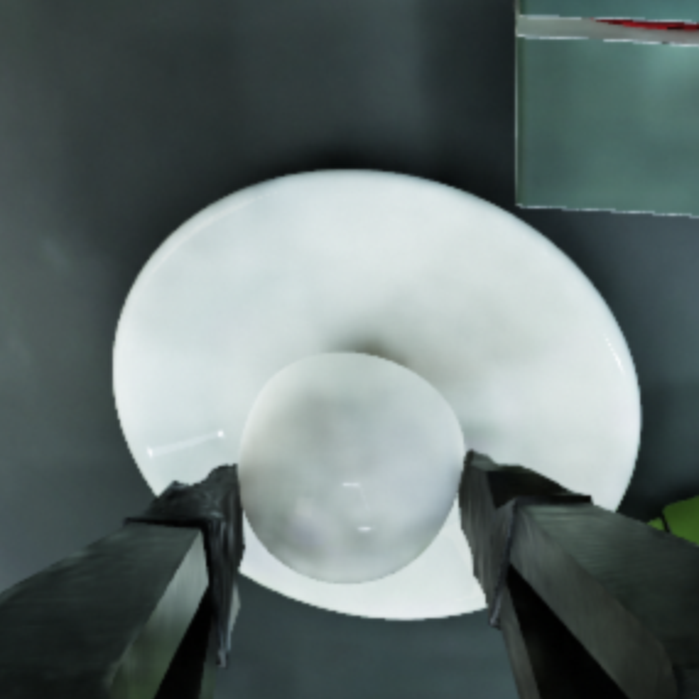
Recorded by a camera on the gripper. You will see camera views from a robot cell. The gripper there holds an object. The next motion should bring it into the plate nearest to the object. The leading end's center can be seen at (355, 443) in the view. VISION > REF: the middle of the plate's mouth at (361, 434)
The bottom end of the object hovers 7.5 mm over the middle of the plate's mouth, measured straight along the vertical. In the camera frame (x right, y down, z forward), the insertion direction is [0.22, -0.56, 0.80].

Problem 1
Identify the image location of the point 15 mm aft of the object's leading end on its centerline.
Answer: (338, 499)
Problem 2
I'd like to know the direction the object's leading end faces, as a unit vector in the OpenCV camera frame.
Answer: [0.22, -0.56, 0.80]
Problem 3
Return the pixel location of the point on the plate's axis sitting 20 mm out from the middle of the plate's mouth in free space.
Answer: (341, 505)
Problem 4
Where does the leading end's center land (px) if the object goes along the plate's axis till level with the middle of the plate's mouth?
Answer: (363, 419)
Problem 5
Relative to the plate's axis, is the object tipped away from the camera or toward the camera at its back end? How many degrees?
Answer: 0.3° away
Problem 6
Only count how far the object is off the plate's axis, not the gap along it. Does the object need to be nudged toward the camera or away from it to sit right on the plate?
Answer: Away from it
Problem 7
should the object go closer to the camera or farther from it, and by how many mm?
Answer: farther from the camera, 3.5 mm
